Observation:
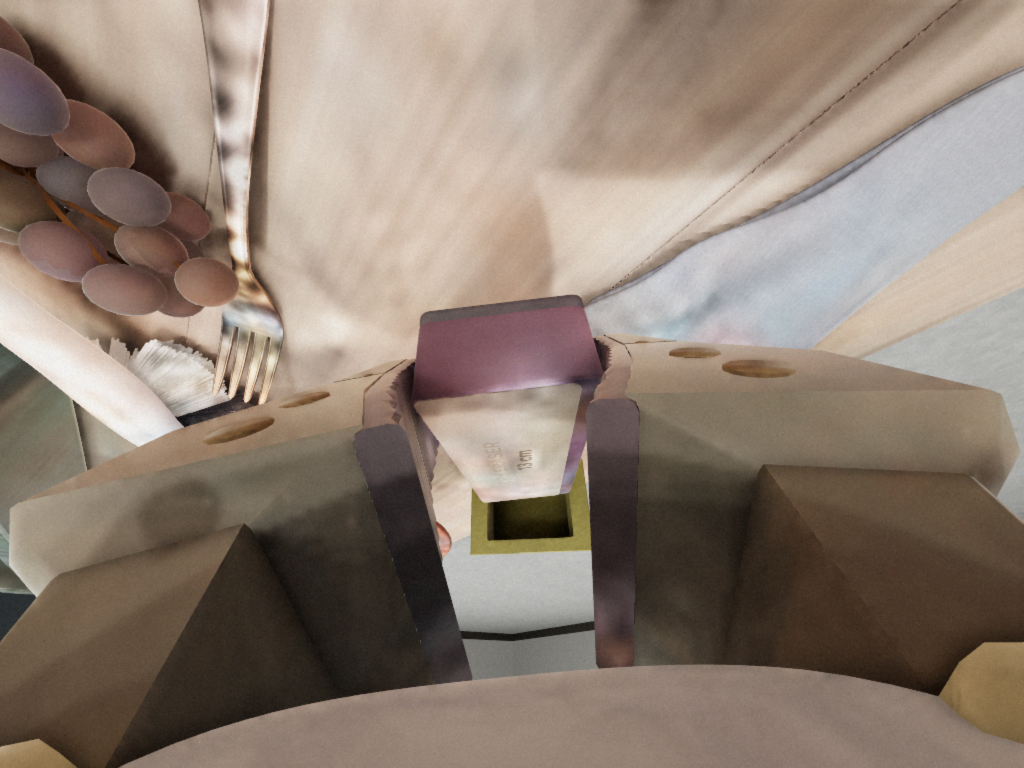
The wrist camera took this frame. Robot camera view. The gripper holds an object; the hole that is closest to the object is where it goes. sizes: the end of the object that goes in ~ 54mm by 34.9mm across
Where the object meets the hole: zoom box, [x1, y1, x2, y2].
[380, 310, 660, 590]
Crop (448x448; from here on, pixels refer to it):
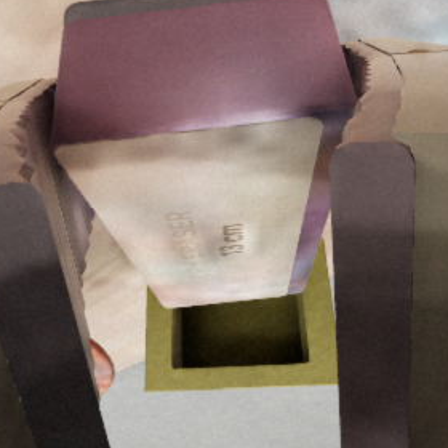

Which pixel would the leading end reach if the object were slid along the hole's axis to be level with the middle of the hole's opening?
(231, 268)

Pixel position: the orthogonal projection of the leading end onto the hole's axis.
(235, 311)

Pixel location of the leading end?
(228, 257)

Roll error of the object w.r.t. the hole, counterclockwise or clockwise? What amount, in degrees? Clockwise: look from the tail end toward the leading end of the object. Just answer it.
3.3 degrees counterclockwise

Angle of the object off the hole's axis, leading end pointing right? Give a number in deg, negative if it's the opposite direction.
-0.3

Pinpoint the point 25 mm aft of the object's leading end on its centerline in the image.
(225, 236)

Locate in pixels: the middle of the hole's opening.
(237, 317)

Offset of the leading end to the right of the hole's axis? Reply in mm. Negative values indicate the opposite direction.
-2.2

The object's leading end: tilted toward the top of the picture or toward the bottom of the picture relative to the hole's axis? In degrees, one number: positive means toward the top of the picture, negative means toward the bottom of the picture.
-6.2

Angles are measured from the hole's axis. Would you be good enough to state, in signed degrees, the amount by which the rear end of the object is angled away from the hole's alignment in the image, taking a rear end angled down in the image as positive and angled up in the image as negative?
-6.2°

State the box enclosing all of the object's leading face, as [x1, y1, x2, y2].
[163, 210, 301, 309]

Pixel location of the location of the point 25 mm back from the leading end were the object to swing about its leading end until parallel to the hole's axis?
(225, 244)

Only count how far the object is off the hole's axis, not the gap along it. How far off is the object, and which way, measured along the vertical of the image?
20.2 mm toward the top

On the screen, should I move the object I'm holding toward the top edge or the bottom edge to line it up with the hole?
bottom

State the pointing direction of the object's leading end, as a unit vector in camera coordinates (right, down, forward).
[0.07, 0.53, 0.84]
